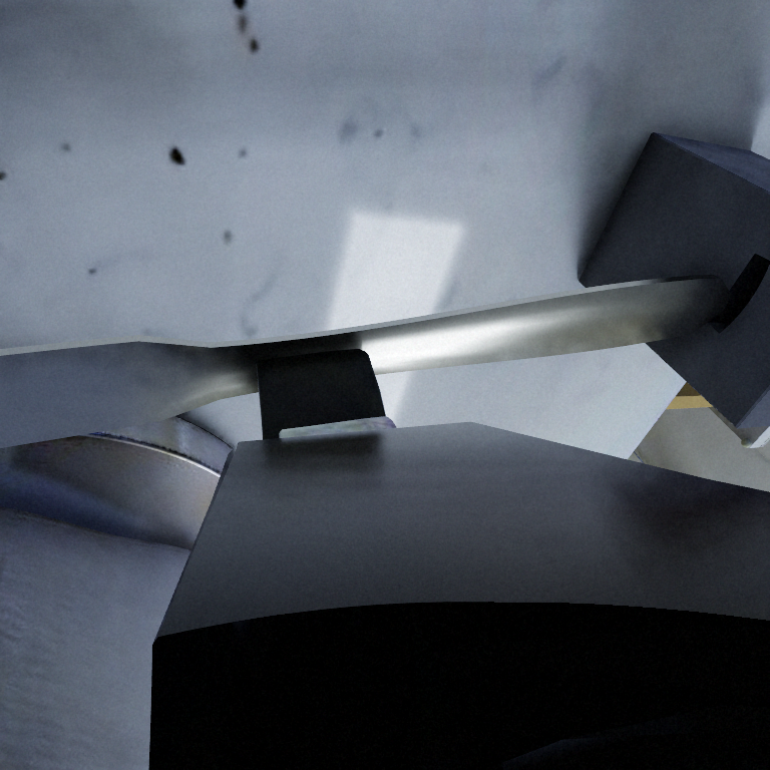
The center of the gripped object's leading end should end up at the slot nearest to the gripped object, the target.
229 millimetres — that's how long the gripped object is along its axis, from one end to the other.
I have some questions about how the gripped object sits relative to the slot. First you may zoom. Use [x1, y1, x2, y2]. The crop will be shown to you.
[390, 100, 770, 480]
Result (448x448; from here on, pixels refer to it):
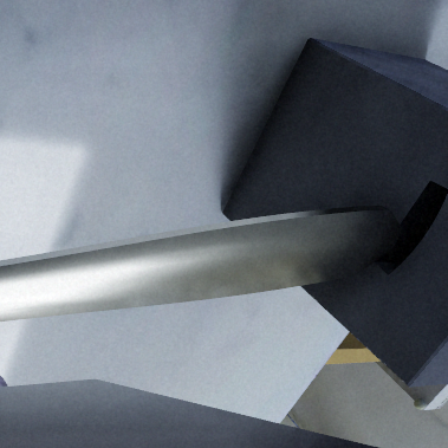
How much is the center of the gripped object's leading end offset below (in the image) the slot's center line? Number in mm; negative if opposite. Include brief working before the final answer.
Leading end at (392, 239), slot at (411, 230)
Gap along the axis ≈ 3.6 mm
Pushed straight in, it lands at (404, 239)
Its miss has a component of 9.2 px down in the image
Scale that way ≈ 4.91 px/mm
Offset = 9.2 / 4.91 = 1.9 mm
Final answer: 1.9
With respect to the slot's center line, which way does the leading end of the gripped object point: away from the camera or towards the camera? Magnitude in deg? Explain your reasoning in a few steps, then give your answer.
Leading end at (392, 239)
50 mm back along its center line: (181, 268)
If it were straight, that would be at (197, 232)
The difference has a component of 16.6 px away from the camera
At about 3.58 px/mm, that's 16.6 / 3.58 = 4.6 mm
Its rear end leans asin(4.6 / 50) = 5° that way, so its leading end points towards the camera
Final answer: towards, 5°
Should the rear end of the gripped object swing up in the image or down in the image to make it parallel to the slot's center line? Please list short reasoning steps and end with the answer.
Leading end at (392, 239)
50 mm back along its center line: (181, 268)
If it were straight, that would be at (197, 232)
The difference has a component of 37.1 px down in the image
At about 5.54 px/mm, that's 37.1 / 5.54 = 6.7 mm
Its rear end leans asin(6.7 / 50) = 8° that way, so its leading end points up in the image
Final answer: up
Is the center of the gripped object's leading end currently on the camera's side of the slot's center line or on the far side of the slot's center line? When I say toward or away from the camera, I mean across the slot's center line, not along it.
far side
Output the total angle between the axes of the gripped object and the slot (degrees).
9°
